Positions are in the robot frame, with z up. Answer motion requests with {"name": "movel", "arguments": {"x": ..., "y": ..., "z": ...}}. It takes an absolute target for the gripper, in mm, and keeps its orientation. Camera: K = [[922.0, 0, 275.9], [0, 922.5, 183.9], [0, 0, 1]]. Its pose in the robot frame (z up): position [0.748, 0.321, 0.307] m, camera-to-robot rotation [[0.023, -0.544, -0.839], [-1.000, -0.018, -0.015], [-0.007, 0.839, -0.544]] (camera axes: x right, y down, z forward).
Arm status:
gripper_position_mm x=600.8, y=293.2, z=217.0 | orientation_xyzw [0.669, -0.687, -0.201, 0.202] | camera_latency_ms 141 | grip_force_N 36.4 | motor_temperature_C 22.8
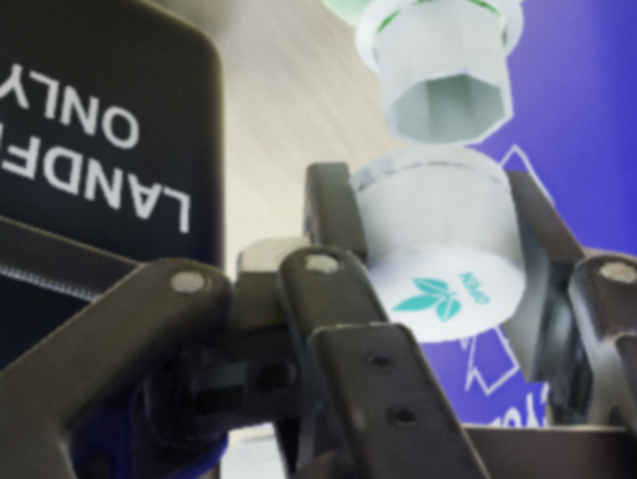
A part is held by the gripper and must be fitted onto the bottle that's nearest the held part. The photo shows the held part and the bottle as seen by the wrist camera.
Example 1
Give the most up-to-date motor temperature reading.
22.8 C

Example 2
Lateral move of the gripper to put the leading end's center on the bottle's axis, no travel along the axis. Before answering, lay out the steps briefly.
Now at x=600.8, y=293.2, z=217.0
Move by x=3.7, y=-5.2, z=0.0
x: 600.8 + 3.7 = 604.5
y: 293.2 - 5.2 = 288.0
z: 217.0 + 0.0 = 217.0
=> {"name": "movel", "arguments": {"x": 604.5, "y": 288.0, "z": 217.0}}

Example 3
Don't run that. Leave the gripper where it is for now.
{"name": "movel", "arguments": {"x": 600.8, "y": 293.2, "z": 217.0}}
